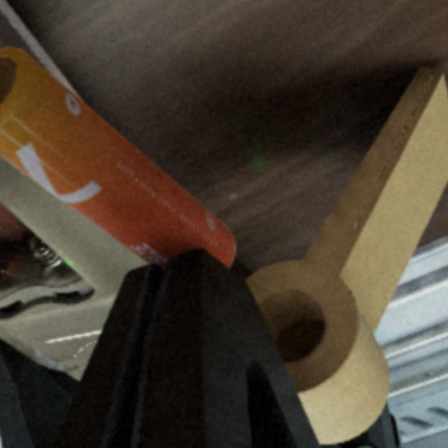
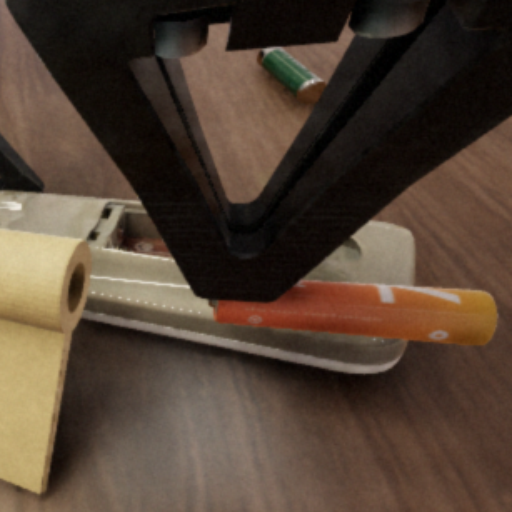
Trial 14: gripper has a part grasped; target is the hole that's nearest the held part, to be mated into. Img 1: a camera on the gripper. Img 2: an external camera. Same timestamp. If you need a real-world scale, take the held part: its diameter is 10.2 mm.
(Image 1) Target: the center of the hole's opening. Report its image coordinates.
(287, 325)
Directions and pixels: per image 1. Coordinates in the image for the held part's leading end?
(209, 260)
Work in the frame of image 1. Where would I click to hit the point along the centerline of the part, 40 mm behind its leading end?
(15, 107)
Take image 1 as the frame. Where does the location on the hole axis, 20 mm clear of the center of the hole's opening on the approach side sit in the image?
(250, 274)
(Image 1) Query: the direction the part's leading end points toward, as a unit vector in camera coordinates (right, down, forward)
[0.51, 0.47, 0.72]
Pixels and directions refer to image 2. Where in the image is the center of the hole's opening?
(76, 287)
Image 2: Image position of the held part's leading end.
(209, 298)
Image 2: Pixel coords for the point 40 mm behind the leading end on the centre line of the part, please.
(453, 316)
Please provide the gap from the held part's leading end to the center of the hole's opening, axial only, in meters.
0.0274 m
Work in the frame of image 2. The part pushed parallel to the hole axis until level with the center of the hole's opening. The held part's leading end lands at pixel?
(81, 276)
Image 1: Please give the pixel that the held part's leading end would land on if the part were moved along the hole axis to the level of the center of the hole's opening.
(265, 331)
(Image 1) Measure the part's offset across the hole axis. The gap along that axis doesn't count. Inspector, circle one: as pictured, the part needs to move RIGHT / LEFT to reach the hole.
Right
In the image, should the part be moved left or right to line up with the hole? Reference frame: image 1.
Right
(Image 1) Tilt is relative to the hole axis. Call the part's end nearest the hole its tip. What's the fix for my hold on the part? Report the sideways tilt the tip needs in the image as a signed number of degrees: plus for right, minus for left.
-12°
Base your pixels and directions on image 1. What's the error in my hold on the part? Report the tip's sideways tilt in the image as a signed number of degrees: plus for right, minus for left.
12°
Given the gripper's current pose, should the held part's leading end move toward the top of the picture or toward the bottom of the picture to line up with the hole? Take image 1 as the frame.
up
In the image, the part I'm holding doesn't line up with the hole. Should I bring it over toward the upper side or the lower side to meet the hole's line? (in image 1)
upper
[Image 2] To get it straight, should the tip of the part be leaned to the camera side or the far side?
Lean it 10° to the far side.
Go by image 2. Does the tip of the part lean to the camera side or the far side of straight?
It leans to the camera side, by 10°.
